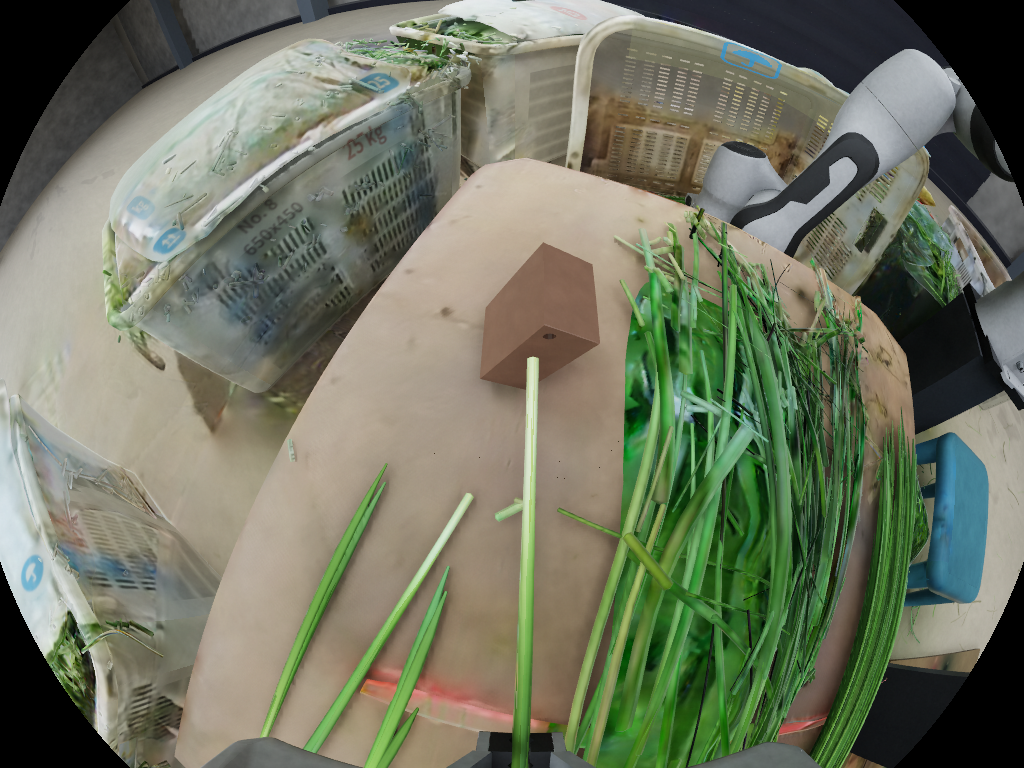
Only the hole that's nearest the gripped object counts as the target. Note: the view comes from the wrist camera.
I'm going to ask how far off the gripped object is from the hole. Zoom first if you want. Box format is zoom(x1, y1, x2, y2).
zoom(480, 310, 620, 450)
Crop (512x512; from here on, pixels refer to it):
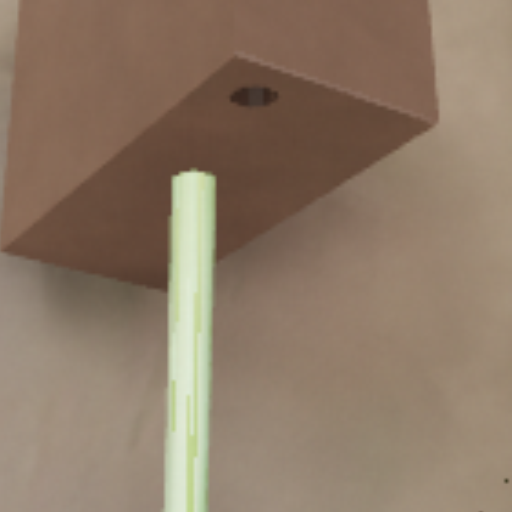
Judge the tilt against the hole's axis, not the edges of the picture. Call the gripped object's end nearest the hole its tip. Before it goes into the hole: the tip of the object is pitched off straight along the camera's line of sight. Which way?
Toward the lens
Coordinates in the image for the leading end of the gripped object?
(193, 170)
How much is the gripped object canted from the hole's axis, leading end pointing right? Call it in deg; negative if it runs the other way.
+0.3
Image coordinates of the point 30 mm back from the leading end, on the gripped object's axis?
(188, 431)
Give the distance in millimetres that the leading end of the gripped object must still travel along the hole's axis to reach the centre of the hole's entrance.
10 mm
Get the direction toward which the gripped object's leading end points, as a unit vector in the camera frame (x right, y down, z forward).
[0.03, -0.96, 0.27]
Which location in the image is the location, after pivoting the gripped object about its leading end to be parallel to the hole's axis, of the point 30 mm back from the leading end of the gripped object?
(189, 424)
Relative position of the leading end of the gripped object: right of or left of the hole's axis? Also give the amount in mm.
Left, 7 mm
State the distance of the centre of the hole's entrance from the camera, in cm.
16.1 cm
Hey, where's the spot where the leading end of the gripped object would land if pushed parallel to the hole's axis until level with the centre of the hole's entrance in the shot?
(194, 94)
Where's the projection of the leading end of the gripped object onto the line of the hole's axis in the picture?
(254, 172)
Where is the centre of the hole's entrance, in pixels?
(254, 96)
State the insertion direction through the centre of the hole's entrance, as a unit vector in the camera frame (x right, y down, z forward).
[0.04, -0.92, 0.39]
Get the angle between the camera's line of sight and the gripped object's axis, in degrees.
70.3 deg
